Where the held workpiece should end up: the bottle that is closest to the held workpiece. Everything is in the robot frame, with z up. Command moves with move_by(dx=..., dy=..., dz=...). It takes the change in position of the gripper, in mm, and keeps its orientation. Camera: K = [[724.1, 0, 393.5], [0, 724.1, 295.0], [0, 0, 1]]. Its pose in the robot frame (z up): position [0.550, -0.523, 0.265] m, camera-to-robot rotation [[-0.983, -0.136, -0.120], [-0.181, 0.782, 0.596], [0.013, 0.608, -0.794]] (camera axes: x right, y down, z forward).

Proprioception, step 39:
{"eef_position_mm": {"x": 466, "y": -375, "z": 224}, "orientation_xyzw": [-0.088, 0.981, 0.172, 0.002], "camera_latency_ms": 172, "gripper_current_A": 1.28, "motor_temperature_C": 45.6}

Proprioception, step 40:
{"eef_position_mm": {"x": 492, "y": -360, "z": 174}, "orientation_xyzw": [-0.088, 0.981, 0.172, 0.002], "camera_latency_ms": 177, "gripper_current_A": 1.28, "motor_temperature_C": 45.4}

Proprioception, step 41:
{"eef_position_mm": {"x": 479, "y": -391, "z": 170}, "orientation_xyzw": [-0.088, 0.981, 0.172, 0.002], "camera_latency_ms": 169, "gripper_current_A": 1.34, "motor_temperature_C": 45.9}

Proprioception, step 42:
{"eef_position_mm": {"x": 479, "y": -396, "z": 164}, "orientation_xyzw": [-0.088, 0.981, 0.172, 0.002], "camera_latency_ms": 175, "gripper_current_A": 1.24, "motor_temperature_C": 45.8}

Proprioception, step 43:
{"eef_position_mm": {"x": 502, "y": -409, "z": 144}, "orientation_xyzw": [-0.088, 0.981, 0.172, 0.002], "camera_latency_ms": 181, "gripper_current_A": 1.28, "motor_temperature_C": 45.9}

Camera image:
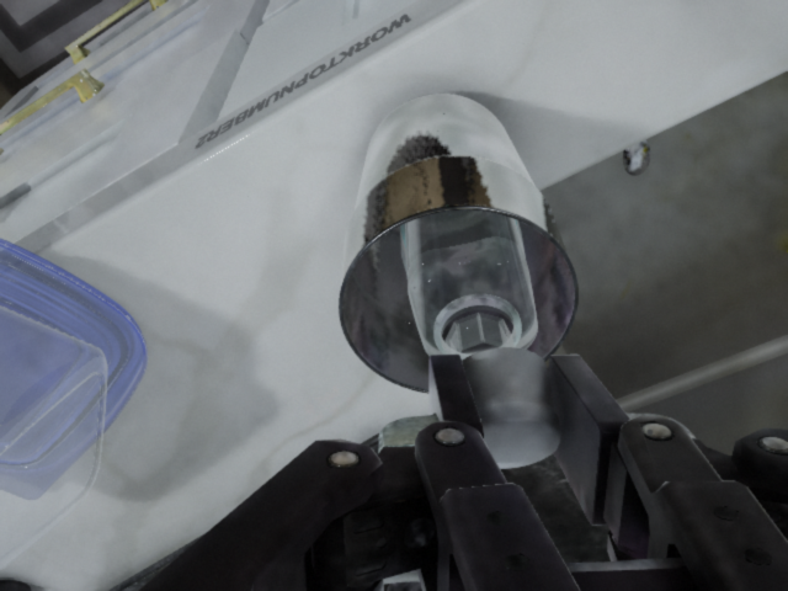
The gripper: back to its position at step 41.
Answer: move_by(dx=-23, dy=18, dz=26)
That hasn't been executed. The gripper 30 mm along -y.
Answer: move_by(dx=0, dy=-30, dz=0)
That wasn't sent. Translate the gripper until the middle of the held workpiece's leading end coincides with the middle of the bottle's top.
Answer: move_by(dx=-1, dy=11, dz=-15)
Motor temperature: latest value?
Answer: 45.9 C
